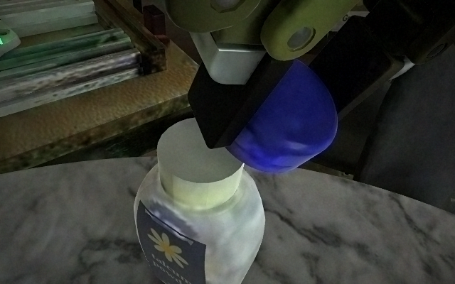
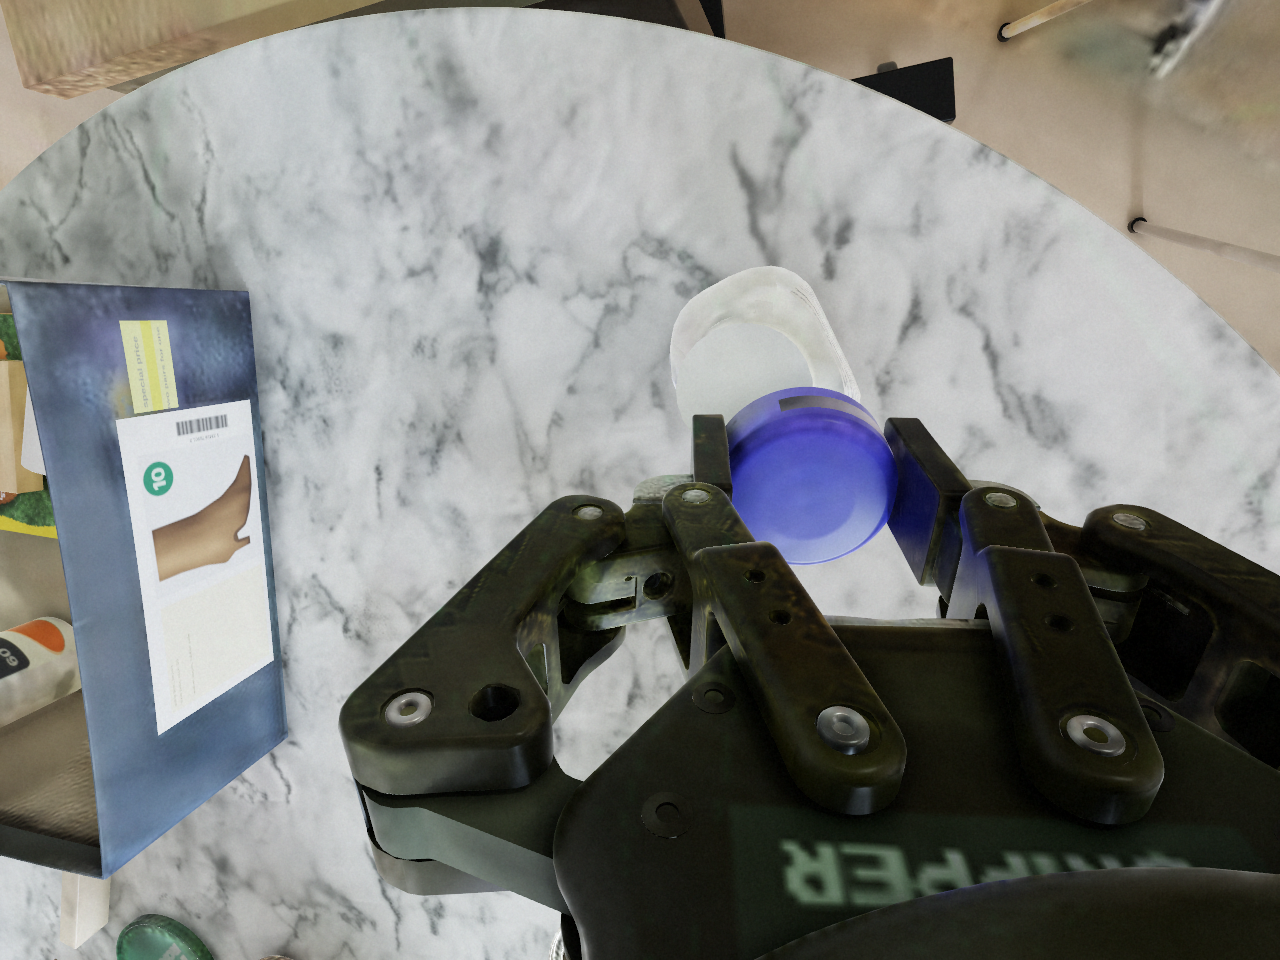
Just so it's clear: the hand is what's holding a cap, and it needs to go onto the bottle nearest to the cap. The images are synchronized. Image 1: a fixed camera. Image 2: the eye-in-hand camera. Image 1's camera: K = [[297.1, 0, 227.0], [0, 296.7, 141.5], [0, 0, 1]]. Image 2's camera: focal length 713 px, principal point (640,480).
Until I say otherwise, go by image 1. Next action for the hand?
Swing the cap's back end 20° to the left and 10° further from the camera, pivoting on its leading end. Move the cap 20.9 mm to the left and 2.6 mm further from the camera. Then guide it straight on.
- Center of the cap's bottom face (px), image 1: (262,122)
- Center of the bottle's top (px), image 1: (202,146)
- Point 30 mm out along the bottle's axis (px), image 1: (205,86)
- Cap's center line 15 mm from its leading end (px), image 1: (286,97)
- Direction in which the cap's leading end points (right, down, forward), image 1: [-0.41, 0.47, 0.78]
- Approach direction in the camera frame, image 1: [-0.09, 0.69, 0.72]
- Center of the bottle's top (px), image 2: (743,392)
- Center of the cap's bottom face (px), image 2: (796,460)
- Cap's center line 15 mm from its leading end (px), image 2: (806,494)
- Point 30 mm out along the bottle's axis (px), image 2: (726,404)
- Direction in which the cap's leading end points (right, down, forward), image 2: [0.05, -0.53, 0.85]
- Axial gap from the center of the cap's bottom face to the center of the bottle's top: 19.9 mm
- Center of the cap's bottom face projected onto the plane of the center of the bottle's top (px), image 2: (800,446)
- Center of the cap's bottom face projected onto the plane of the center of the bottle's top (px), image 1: (253,158)
